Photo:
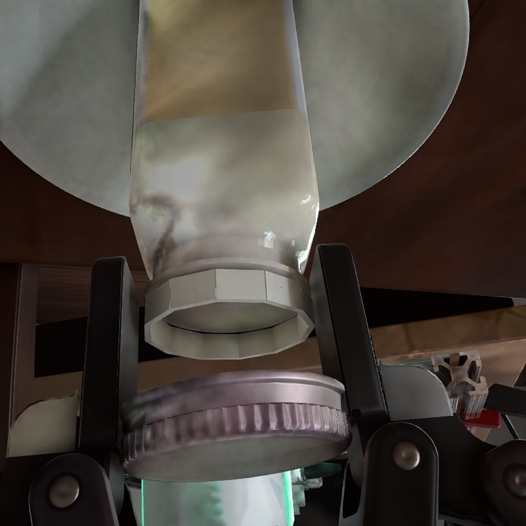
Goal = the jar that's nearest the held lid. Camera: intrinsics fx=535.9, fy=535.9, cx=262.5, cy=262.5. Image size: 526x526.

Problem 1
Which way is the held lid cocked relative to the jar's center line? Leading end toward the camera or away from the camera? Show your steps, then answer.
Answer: Leading end at (234, 407)
10 mm back along its center line: (239, 461)
If it were straight, that would be at (236, 461)
The difference has a component of 0.3 px toward the camera
At about 0.77 px/mm, that's 0.3 / 0.77 = 0.4 mm
Its tail end leans asin(0.4 / 10) = 2° that way, so its leading end points away from the camera
Final answer: away
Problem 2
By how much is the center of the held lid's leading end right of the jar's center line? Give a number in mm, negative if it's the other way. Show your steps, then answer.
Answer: Leading end at (234, 407), jar at (229, 333)
Gap along the axis ≈ 18.6 mm
Pushed straight on, it lands at (230, 318)
Its miss has a component of 1.4 px right
Scale that way ≈ 4.6 px/mm
Offset = 1.4 / 4.6 = 0.3 mm
Final answer: 0.3
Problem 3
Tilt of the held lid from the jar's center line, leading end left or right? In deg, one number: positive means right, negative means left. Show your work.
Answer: Leading end at (234, 407)
10 mm back along its center line: (239, 461)
If it were straight, that would be at (236, 461)
The difference has a component of 3.0 px right
At about 5.4 px/mm, that's 3.0 / 5.4 = 0.6 mm
Its tail end leans asin(0.6 / 10) = 3° that way, so its leading end points left
Final answer: -3
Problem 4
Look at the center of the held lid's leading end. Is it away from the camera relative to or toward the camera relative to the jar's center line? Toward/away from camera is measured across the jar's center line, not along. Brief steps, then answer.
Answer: Leading end at (234, 407), jar at (229, 333)
Gap along the axis ≈ 18.6 mm
Pushed straight on, it lands at (230, 318)
Its miss has a component of 15.0 px toward the camera
Scale that way ≈ 1.68 px/mm
Offset = 15.0 / 1.68 = 8.9 mm
Final answer: toward
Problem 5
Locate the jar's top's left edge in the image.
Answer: (143, 337)
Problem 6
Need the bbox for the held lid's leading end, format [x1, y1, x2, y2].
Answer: [116, 367, 346, 435]
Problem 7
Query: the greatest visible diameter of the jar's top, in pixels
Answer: 170 px
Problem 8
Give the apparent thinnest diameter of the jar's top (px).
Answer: 61 px
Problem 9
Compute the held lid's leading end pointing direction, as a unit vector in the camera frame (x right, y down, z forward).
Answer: [-0.12, -0.86, 0.49]
